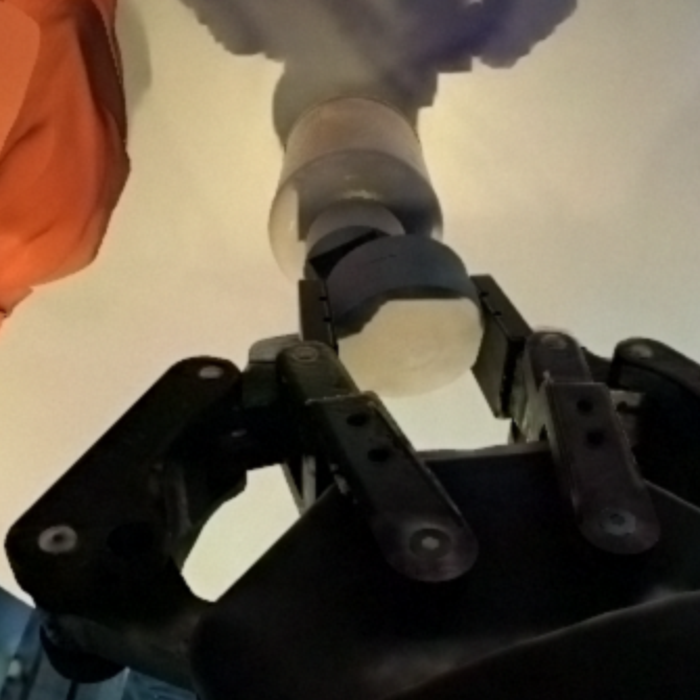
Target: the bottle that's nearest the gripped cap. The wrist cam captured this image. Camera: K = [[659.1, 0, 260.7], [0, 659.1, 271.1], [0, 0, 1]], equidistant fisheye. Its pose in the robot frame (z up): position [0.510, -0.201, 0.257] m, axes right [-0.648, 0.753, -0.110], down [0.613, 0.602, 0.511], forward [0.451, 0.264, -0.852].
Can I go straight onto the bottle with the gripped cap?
No. Tilt the gripped cap's rear end 4° left and 10° toward the camera, pivoting on its leading end. Shift the gripped cap 10.4 mm left and 4.5 mm away from the camera. Then slide it straight on.
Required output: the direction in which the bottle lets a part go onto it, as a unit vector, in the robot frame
[0.00, 0.00, -1.00]
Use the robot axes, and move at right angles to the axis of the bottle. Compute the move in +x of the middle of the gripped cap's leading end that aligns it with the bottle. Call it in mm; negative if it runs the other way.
10.8
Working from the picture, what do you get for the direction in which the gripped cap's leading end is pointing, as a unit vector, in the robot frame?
[-0.06, -0.18, -0.98]
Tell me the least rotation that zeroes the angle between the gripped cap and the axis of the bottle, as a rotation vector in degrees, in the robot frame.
[10, -3, 0]
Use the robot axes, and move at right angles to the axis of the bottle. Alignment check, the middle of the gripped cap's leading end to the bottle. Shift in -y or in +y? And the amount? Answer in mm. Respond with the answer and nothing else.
-y, 3.3 mm
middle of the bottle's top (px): [357, 273]
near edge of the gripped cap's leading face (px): [394, 235]
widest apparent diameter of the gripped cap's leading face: 146 px
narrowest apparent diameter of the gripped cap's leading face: 108 px
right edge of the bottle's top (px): [411, 269]
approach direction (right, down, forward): [0.11, -0.51, 0.85]
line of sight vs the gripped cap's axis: 43°
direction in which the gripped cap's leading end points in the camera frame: [0.01, -0.64, 0.77]
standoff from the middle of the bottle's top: 19.0 mm
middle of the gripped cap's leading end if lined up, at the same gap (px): [358, 310]
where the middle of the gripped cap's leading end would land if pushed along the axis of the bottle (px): [392, 257]
